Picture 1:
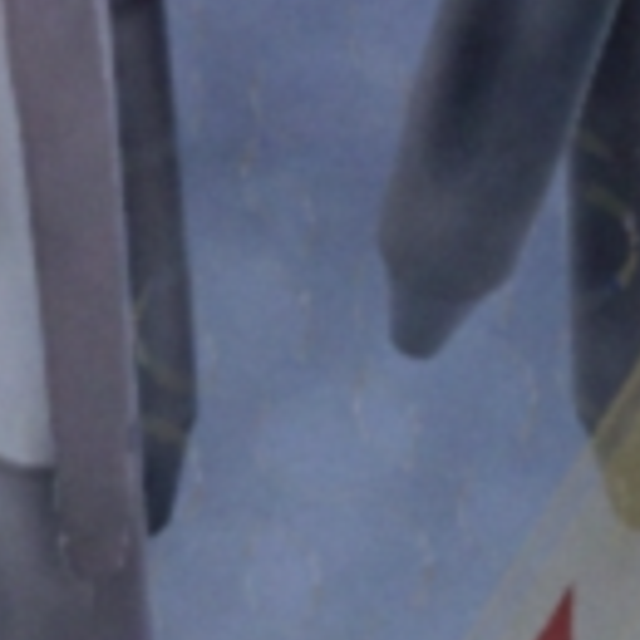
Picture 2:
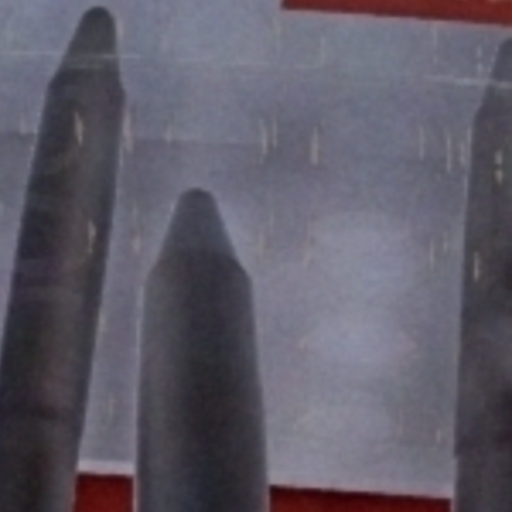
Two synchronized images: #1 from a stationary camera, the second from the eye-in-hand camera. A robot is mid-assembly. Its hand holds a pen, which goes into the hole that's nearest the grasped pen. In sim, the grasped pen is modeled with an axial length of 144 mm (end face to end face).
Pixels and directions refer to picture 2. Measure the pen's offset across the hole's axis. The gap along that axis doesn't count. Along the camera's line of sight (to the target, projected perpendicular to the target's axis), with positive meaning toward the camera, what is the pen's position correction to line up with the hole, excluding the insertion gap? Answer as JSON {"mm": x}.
{"mm": 2}

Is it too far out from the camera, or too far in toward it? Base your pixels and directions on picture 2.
Too far out from the camera, 2 mm.

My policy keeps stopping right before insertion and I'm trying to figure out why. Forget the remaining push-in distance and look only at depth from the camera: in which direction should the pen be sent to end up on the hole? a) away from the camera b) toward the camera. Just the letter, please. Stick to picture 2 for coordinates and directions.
b

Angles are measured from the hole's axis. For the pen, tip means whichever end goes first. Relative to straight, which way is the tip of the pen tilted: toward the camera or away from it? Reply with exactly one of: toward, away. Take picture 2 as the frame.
away

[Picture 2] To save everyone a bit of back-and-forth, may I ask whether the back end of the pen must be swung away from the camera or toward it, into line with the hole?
Away

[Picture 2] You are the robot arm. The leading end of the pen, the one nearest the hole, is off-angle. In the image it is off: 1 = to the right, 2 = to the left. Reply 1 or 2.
2

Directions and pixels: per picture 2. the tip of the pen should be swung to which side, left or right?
right

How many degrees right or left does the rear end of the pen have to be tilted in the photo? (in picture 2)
5° left.
